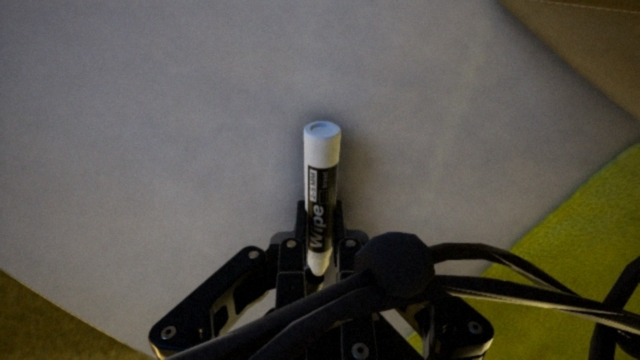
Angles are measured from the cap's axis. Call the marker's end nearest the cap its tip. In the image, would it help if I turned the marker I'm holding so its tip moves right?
No
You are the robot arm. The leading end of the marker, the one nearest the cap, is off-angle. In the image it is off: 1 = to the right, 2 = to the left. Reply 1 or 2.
1
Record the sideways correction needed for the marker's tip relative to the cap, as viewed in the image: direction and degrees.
Left, 13.4°
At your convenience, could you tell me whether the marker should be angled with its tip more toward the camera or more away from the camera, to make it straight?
Toward
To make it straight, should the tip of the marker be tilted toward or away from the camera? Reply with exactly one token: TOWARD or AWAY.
TOWARD
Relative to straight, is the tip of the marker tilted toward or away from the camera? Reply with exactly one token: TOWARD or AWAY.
AWAY
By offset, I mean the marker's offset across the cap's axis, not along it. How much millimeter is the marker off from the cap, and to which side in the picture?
1.3 mm to the right
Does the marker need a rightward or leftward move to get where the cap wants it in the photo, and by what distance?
Leftward, 1.3 mm
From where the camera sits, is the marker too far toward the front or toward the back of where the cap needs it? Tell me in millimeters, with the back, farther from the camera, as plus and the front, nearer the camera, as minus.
+2.7 mm
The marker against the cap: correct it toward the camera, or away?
toward the camera
